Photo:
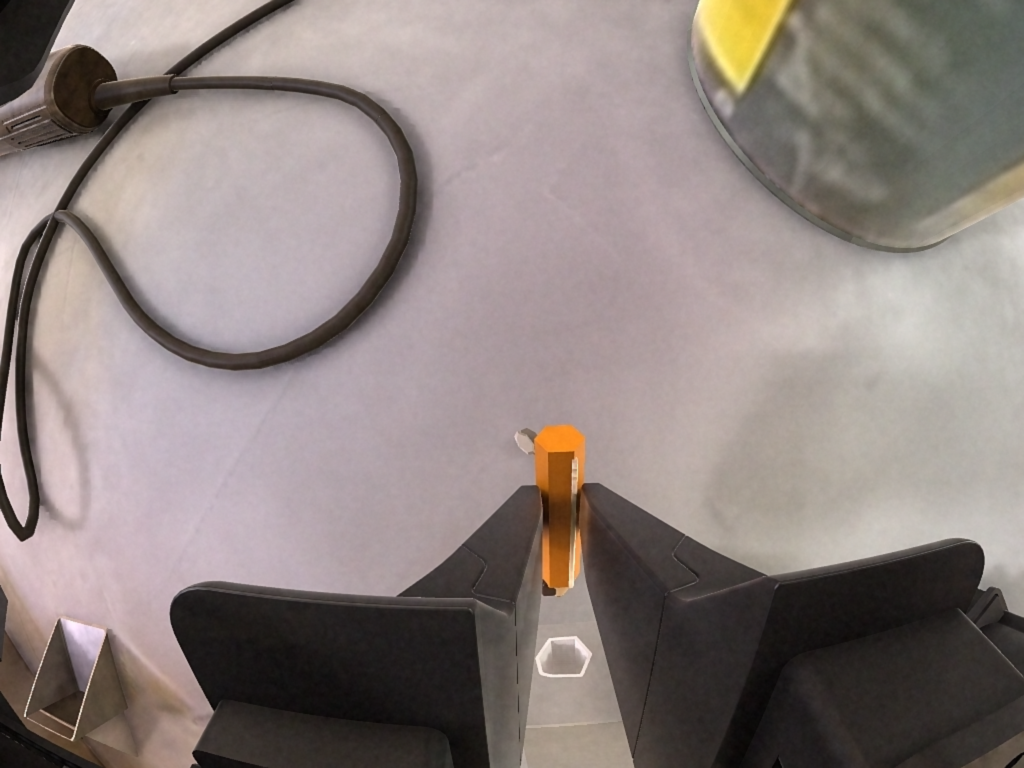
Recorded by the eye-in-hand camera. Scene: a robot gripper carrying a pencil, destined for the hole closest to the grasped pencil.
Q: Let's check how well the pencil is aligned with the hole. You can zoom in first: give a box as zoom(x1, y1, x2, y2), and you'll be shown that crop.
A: zoom(410, 468, 710, 768)
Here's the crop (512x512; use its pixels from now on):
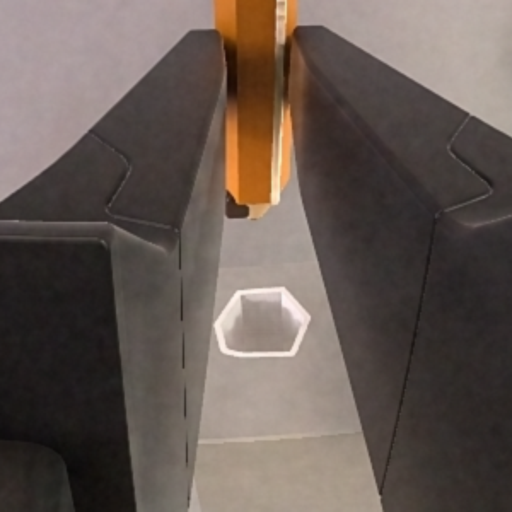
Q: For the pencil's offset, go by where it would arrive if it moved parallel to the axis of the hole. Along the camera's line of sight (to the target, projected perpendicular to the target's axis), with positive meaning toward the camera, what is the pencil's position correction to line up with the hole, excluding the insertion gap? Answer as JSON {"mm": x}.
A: {"mm": 9}
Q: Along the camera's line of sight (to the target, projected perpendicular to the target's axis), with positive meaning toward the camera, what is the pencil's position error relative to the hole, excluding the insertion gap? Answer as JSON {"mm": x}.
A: {"mm": -9}
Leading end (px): (253, 220)
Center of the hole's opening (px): (261, 323)
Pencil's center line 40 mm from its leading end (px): (255, 27)
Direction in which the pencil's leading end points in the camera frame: [0.05, 0.86, 0.51]
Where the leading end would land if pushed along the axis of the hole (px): (258, 282)
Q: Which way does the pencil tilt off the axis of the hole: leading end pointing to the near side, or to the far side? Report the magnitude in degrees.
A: Far side, 7 degrees
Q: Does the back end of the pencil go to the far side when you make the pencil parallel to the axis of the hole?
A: Yes
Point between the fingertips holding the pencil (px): (247, 67)
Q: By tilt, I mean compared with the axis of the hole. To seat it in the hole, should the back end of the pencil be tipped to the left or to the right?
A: left
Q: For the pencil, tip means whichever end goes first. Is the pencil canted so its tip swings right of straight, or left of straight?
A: Left
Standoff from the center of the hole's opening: 16 mm
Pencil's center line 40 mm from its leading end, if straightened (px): (237, 5)
